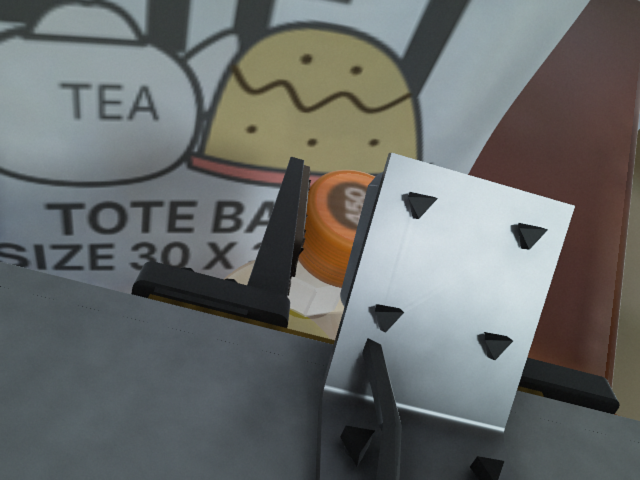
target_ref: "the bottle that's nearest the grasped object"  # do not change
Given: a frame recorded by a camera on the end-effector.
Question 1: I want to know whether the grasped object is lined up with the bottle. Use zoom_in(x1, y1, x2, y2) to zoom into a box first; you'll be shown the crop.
zoom_in(240, 150, 450, 360)
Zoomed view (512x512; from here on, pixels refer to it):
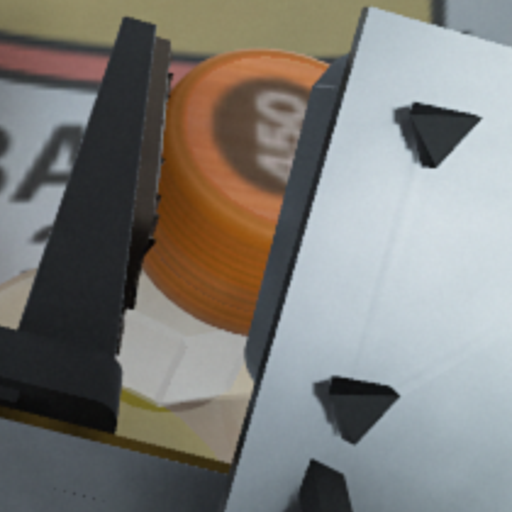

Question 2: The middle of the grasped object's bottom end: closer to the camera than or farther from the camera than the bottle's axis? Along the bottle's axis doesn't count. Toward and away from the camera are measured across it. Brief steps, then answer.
Leading end at (247, 233), bottle at (188, 258)
Gap along the axis ≈ 6.2 mm
Pushed straight on, it lands at (234, 261)
Its miss has a component of 16.6 px farther from the camera
Scale that way ≈ 6.08 px/mm
Offset = 16.6 / 6.08 = 2.7 mm
Answer: farther
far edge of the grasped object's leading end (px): (284, 149)
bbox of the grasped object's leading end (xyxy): [125, 135, 367, 340]
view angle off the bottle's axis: 38°
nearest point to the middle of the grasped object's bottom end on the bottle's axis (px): (201, 230)
